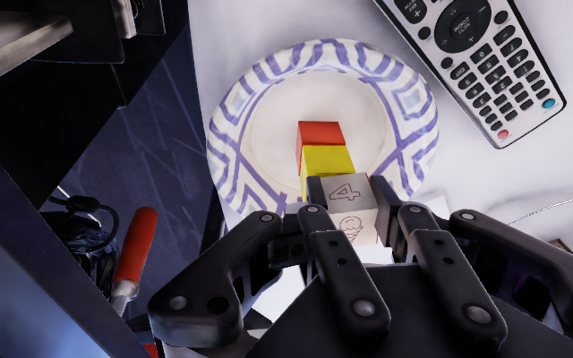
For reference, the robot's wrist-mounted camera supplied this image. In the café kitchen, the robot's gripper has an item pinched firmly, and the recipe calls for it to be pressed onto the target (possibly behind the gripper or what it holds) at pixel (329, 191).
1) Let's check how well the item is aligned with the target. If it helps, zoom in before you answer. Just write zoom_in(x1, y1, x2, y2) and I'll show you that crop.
zoom_in(300, 110, 420, 230)
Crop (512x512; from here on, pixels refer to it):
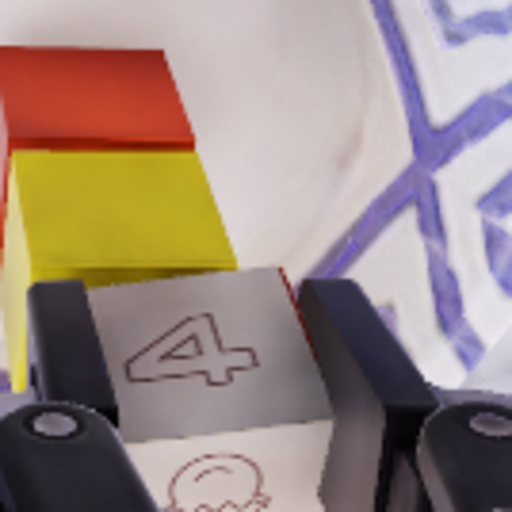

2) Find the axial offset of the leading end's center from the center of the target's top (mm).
7.6

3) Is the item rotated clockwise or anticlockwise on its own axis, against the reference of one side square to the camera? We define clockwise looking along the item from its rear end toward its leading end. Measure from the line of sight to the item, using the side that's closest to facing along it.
Clockwise

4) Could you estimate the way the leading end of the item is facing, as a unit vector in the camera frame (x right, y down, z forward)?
[-0.04, -0.63, 0.78]

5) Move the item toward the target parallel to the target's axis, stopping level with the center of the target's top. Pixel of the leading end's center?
(161, 319)

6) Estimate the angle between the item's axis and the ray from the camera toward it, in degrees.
43

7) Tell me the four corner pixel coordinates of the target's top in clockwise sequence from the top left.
(30, 268), (242, 265), (209, 417), (17, 421)

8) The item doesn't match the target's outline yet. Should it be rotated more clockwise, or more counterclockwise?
It should be rotated more clockwise.

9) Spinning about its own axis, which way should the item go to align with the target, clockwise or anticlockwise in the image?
It should go clockwise.

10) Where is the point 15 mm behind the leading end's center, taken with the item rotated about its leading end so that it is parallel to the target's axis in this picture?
(192, 434)

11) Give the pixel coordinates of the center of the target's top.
(124, 346)

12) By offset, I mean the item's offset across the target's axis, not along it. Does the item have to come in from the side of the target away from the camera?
No

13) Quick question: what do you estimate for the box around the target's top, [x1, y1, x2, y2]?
[17, 265, 242, 421]

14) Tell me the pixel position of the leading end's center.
(171, 356)

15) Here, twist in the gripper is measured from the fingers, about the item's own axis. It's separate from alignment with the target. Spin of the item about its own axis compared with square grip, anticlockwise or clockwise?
Anticlockwise

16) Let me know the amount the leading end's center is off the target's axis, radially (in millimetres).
6.8
